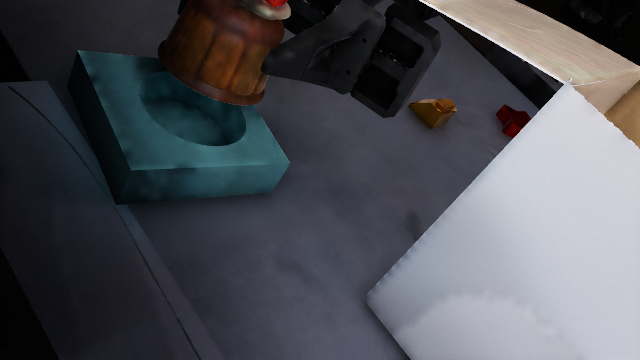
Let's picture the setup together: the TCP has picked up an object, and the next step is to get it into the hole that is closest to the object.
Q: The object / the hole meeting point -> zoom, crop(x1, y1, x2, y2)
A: crop(120, 0, 330, 210)
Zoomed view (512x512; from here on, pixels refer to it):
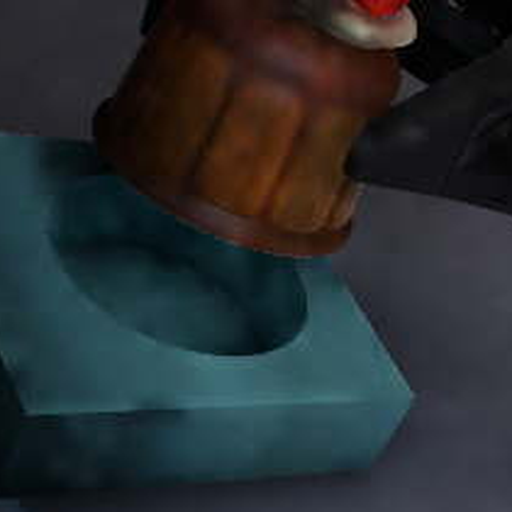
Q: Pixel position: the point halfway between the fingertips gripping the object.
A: (255, 97)
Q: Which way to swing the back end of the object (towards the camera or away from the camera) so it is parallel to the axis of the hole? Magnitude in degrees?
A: 8 degrees towards
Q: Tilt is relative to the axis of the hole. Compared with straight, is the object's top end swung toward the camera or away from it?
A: The top end is swung away from the camera.
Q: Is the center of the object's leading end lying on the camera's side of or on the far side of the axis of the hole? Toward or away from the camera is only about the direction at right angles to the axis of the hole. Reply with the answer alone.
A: far side
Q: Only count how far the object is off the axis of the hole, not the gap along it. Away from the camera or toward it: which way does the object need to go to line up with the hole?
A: toward
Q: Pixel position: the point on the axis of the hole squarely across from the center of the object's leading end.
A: (215, 191)
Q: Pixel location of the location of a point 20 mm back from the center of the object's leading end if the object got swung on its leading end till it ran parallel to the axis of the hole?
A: (254, 114)
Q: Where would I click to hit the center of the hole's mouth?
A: (181, 261)
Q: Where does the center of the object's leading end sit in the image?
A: (222, 182)
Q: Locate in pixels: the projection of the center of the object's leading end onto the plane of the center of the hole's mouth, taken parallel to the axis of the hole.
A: (188, 251)
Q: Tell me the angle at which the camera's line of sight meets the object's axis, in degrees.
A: 67
